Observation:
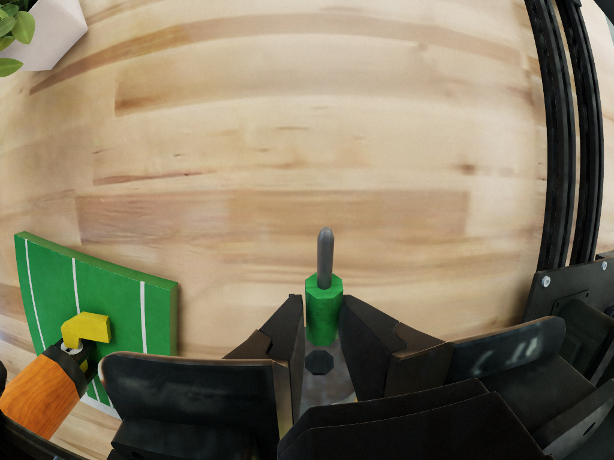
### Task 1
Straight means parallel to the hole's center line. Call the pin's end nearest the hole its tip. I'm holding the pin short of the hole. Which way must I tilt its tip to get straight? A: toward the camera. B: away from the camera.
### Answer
B
